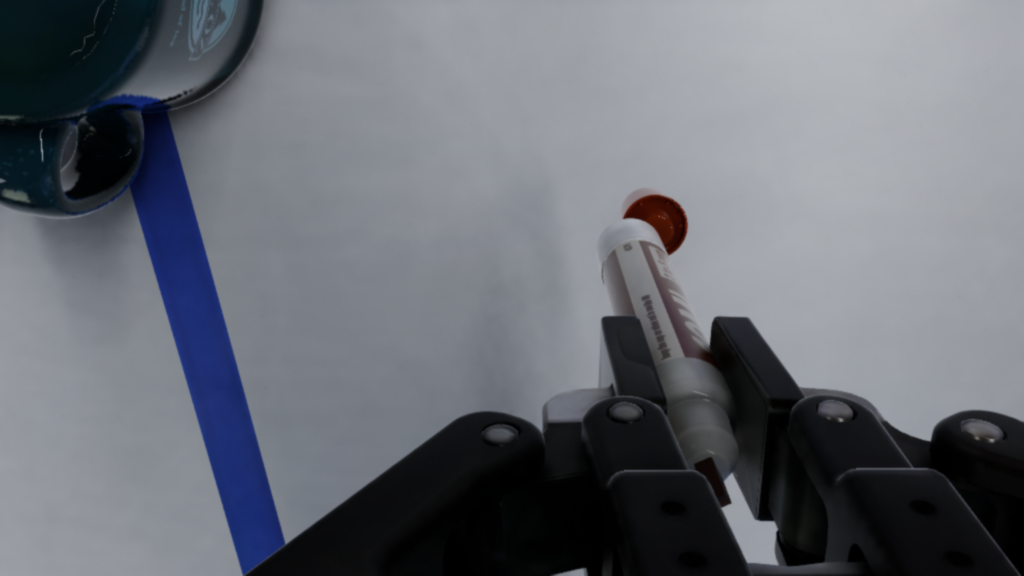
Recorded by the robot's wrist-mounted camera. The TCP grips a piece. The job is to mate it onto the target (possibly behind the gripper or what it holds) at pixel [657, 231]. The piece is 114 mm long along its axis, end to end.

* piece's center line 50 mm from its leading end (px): (656, 327)
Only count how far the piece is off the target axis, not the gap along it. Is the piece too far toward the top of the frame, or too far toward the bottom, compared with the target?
Too far toward the bottom
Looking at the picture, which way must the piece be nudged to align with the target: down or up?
Up
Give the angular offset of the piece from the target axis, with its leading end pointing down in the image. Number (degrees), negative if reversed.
-6.8
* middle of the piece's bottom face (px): (628, 249)
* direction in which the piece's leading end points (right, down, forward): [0.00, -0.38, 0.92]
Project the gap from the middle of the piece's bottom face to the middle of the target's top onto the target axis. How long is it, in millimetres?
Hard to tell when looking along the axis: roughly 0 to 18 mm. A side view would settle it.
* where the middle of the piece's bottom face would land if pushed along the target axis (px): (627, 247)
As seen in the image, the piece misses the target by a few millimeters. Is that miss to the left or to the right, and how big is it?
To the left, 8 mm
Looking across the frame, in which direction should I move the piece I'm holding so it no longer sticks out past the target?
To the right.
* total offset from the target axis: 9 mm
